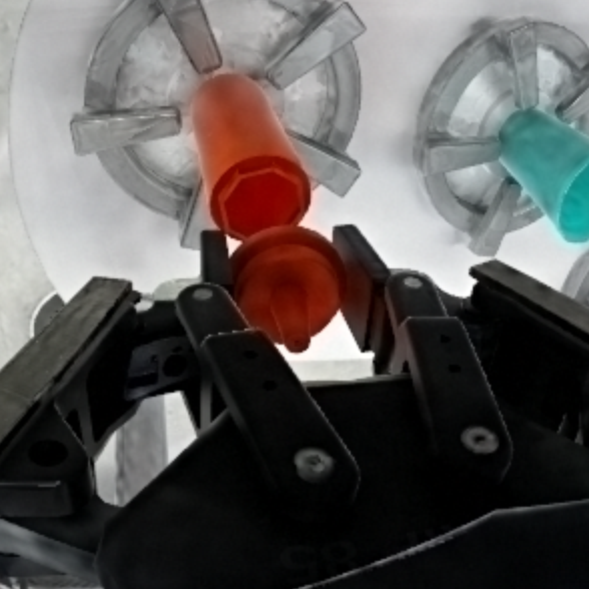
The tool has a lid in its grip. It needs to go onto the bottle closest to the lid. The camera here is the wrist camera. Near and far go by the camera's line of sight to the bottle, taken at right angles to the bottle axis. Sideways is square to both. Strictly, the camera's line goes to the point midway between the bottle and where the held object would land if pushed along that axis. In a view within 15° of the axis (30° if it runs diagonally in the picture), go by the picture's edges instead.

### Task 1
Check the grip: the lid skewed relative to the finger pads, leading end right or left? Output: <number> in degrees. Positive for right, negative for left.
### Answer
1
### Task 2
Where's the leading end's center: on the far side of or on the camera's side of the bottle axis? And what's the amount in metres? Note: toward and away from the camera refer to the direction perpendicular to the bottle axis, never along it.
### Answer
0.0039 m to the far side
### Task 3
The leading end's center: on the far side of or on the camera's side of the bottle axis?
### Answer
Far side
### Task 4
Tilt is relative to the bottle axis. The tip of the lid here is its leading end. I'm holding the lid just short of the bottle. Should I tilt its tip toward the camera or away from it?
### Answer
Toward the camera.
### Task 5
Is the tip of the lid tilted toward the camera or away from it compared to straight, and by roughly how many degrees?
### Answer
Away from the camera, 12°
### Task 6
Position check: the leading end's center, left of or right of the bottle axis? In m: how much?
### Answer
0.0020 m left
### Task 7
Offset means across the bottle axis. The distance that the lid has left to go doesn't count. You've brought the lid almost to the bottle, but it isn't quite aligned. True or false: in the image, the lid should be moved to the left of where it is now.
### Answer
False
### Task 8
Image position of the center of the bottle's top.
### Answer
[263, 207]
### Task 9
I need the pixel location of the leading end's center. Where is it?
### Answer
[283, 281]
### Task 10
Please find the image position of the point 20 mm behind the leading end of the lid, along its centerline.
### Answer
[295, 317]
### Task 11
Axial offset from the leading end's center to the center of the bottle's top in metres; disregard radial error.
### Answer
0.0334 m
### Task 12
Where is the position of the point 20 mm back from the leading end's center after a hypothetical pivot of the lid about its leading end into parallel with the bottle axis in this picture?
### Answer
[299, 329]
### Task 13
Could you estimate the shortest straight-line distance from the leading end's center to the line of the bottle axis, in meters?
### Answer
0.0044
